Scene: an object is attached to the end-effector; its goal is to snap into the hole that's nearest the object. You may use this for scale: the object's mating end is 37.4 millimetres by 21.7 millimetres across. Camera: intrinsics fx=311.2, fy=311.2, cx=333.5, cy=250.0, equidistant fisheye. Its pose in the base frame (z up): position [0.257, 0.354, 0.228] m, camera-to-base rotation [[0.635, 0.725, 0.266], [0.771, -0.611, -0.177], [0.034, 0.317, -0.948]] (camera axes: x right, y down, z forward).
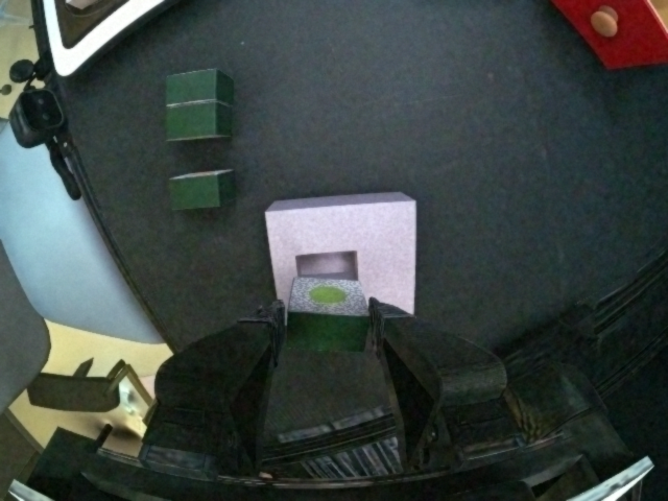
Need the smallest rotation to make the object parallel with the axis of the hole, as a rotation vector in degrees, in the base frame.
[-1, -1, 0]
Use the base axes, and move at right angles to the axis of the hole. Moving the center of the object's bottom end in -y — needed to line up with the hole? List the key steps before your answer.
Move right ≈ 1.6 mm, along [0.62, 0.78, 0.00]
Move away from the camera ≈ -3.5 mm, along [0.78, -0.62, 0.00]
y: 1.6 × 0.78 + -3.5 × -0.62 = 3.4 mm
Answer: No
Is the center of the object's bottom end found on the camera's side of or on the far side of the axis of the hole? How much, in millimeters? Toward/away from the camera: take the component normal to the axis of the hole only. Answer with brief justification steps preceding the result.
Leading end at (325, 295), hole at (327, 269)
Gap along the axis ≈ 29.0 mm
Pushed straight in, it lands at (325, 274)
Its miss has a component of 5.0 px away from the camera
Scale that way ≈ 1.43 px/mm
Offset = 5.0 / 1.43 = 3.5 mm
Answer: 3.5 mm to the far side
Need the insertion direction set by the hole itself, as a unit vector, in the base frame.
[0.00, 0.00, -1.00]
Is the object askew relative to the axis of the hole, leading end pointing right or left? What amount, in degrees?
0°
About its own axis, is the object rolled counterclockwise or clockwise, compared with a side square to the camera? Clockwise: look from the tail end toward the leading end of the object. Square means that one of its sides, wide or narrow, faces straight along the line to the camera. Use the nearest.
Clockwise
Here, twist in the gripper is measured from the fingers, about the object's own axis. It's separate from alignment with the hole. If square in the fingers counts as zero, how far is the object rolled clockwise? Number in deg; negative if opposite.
4
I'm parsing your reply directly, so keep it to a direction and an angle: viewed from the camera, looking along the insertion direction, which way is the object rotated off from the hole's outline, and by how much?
clockwise 9°
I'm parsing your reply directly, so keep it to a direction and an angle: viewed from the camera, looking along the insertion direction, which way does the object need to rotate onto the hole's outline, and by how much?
counterclockwise 9°
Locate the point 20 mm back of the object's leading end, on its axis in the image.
(326, 313)
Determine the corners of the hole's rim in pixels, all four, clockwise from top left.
(295, 254), (357, 250), (358, 284), (299, 288)
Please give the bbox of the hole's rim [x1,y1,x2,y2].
[295, 250, 358, 288]
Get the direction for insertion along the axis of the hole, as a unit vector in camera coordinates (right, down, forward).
[-0.03, -0.32, 0.95]
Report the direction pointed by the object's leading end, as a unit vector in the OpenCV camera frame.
[-0.04, -0.34, 0.94]
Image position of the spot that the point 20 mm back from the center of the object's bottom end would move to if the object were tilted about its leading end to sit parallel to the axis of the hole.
(326, 312)
